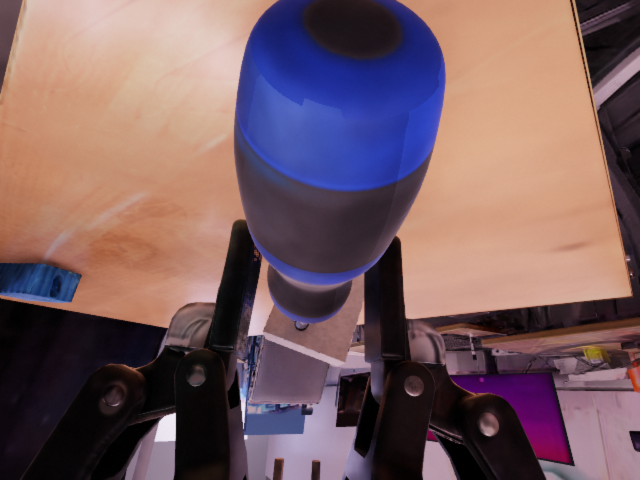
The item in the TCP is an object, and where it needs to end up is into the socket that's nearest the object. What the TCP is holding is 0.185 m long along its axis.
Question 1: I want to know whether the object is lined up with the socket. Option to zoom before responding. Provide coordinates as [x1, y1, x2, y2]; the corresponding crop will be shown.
[250, 270, 350, 370]
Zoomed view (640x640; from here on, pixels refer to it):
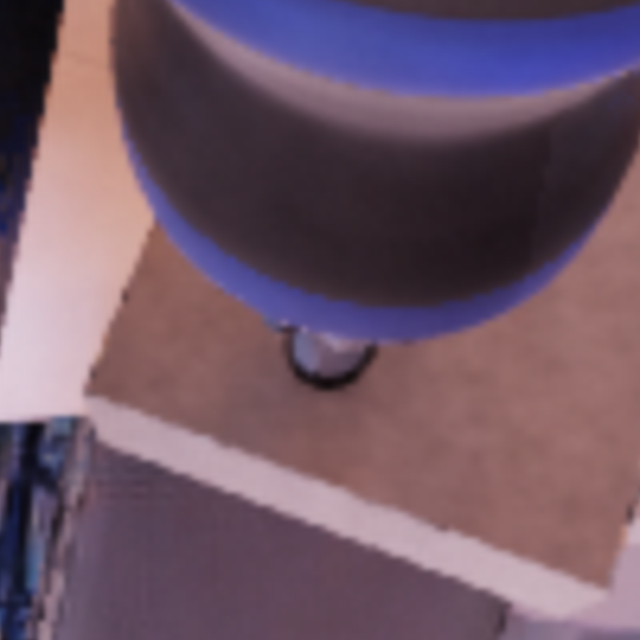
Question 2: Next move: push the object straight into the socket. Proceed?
Yes. It's lined up and straight, so slide it straight in.
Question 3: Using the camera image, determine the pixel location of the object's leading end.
(329,337)
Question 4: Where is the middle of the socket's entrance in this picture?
(330,343)
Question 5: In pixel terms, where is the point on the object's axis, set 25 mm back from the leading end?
(340,276)
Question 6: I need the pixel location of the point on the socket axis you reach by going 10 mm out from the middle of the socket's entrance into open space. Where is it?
(335,324)
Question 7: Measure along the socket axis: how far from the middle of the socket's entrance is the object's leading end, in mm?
Unclear when looking along the axis: roughly 0 to 17 mm. A side view would settle it.
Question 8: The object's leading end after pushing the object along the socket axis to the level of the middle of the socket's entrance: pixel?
(328,339)
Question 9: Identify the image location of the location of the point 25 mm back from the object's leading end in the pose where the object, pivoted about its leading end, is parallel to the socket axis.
(342,283)
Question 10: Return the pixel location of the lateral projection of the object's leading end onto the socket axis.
(331,341)
